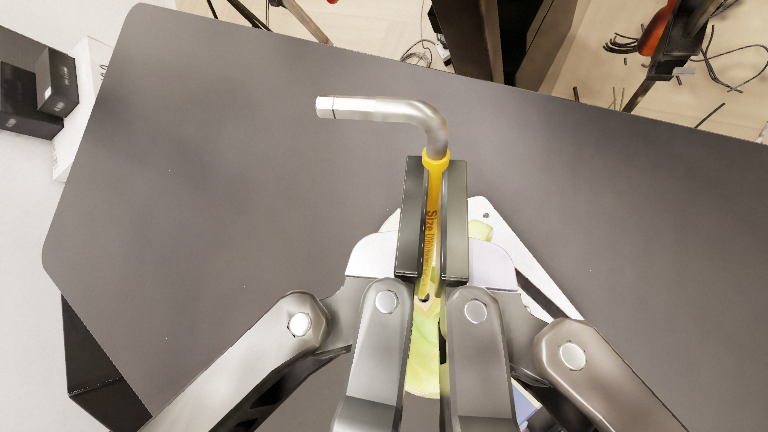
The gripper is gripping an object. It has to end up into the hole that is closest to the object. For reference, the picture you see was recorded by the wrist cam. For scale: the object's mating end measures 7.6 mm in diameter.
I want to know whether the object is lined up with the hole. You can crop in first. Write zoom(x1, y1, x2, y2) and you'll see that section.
zoom(380, 260, 480, 360)
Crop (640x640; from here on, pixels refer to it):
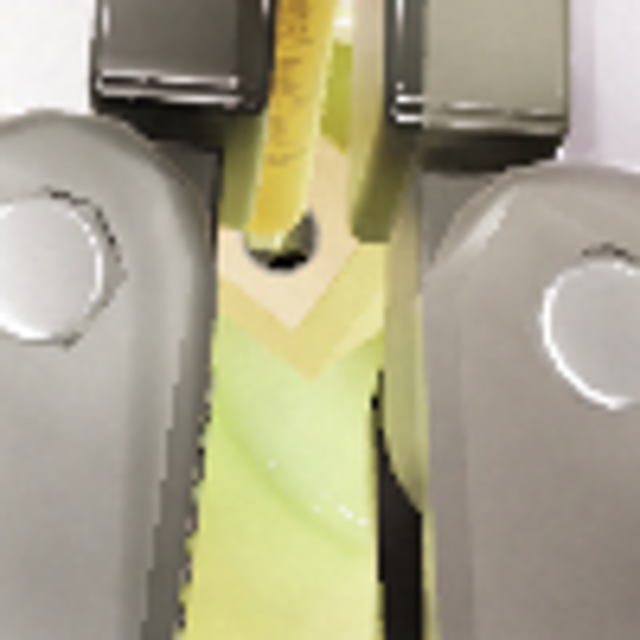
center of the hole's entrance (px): (279, 234)
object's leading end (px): (264, 230)
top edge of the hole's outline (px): (277, 198)
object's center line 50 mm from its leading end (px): (280, 62)
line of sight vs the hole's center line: 15°
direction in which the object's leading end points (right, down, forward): [0.08, 0.51, 0.86]

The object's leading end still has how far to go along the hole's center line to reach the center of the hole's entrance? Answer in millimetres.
Hard to tell at this size: probably 8 to 33 mm. A closer look would settle it.
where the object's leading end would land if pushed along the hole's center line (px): (279, 279)
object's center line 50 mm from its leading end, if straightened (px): (216, 70)

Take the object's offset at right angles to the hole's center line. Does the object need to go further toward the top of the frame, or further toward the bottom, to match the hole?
Further toward the top

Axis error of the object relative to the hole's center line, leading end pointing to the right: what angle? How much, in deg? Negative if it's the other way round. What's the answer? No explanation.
-6

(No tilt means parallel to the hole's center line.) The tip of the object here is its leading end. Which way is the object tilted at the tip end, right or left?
Left
